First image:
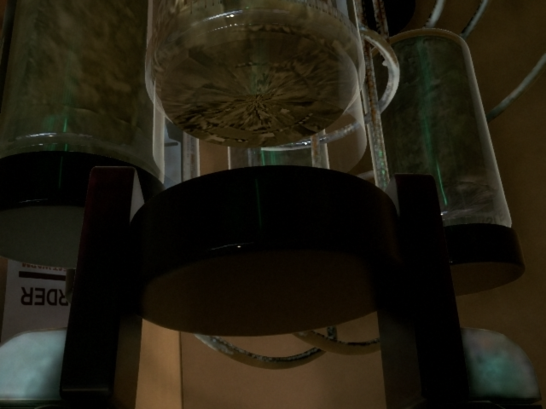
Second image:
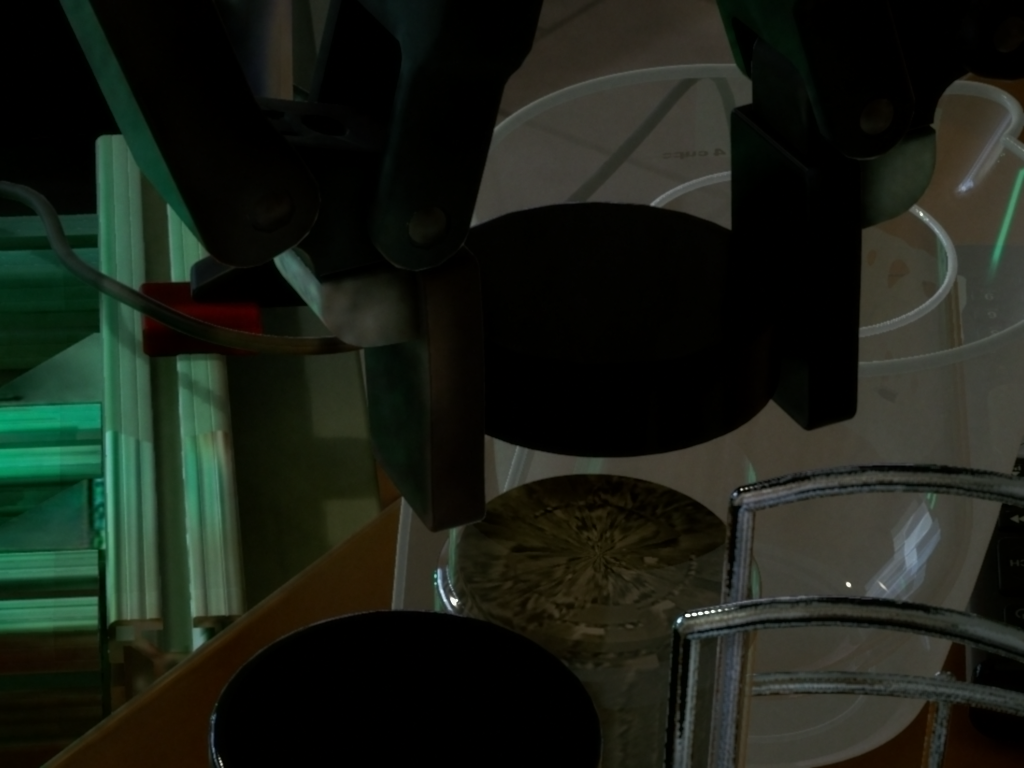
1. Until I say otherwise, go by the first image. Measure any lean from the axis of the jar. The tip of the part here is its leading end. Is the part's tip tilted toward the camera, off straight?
No.

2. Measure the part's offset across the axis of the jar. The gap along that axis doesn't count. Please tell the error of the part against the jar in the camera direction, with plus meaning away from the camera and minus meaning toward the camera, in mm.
-2.1 mm

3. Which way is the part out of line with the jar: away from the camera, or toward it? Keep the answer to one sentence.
It is out of line toward the camera.
